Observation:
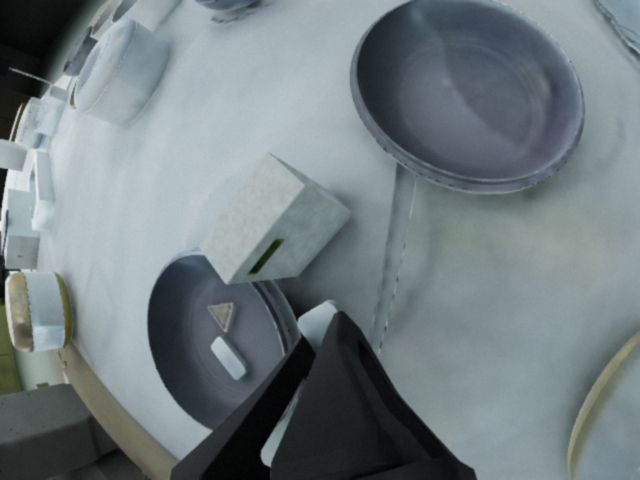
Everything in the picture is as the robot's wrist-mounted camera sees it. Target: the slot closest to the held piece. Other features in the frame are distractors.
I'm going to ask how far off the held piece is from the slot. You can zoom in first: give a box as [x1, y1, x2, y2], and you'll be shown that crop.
[200, 160, 380, 340]
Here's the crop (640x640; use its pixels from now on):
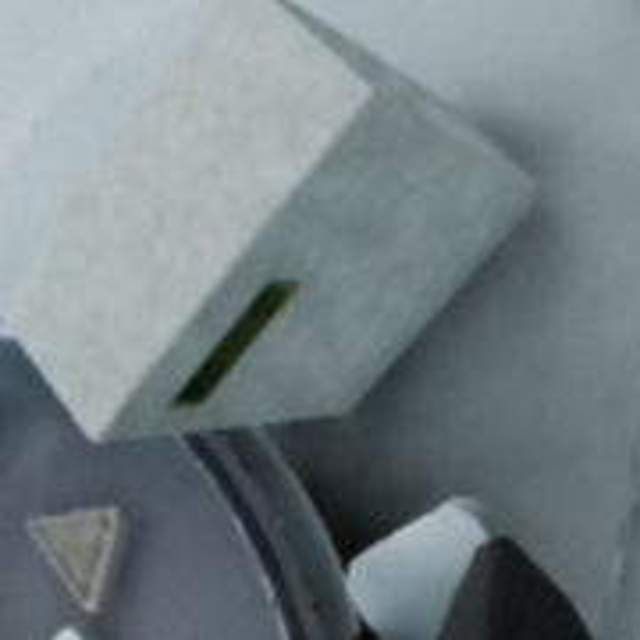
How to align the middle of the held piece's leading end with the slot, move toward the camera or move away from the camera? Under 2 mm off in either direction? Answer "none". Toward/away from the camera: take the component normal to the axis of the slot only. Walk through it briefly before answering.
Leading end at [403, 528], slot at [233, 345]
Gap along the axis ≈ 33.8 mm
Pushed straight in, it lands at [228, 331]
Its miss has a component of 14.2 px toward the camera
Scale that way ≈ 3.04 px/mm
Offset = 14.2 / 3.04 = 4.7 mm
So: Away
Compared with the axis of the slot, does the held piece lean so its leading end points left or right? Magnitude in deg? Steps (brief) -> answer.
Leading end at [403, 528]
10 mm back along its center line: [448, 599]
If it were straight, that would be at [461, 590]
The difference has a component of 15.5 px left
At about 8.49 px/mm, that's 15.5 / 8.49 = 1.8 mm
Its back end leans asin(1.8 / 10) = 10° that way, so its leading end points right
So: Right, 10 degrees
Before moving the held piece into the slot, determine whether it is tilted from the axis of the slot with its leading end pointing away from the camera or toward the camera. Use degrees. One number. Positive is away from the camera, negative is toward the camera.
-11
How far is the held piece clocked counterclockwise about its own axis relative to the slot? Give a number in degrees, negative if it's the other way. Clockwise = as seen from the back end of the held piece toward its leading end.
1
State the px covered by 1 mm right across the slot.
7.5
